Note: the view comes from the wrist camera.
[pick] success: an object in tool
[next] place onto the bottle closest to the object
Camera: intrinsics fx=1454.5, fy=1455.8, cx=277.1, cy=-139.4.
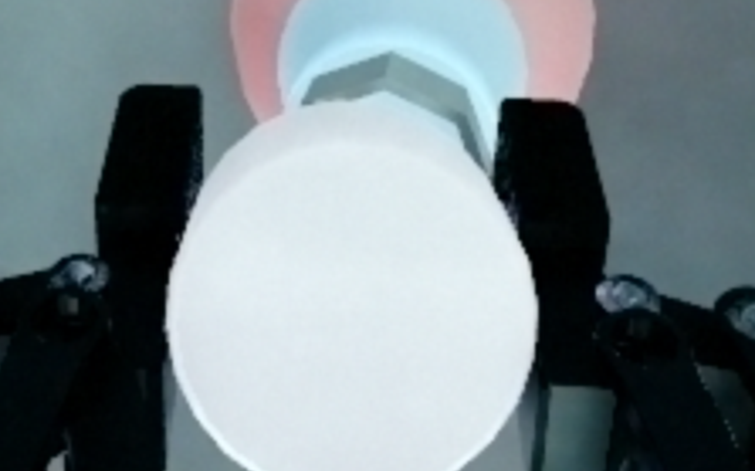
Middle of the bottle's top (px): (379, 190)
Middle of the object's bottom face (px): (347, 264)
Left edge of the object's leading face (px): (186, 231)
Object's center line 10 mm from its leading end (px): (349, 297)
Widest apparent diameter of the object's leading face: 332 px
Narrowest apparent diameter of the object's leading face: 326 px
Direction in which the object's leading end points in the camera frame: [0.03, 0.01, 1.00]
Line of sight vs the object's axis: 15 degrees
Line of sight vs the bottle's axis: 18 degrees
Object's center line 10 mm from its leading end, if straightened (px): (338, 307)
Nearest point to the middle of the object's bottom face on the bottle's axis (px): (364, 270)
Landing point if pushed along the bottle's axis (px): (364, 186)
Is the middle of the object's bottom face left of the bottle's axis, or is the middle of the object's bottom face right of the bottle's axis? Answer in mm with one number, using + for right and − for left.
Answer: -1.6
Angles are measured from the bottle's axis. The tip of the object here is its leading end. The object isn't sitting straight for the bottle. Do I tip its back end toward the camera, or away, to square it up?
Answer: Away
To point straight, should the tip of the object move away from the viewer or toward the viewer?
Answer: toward
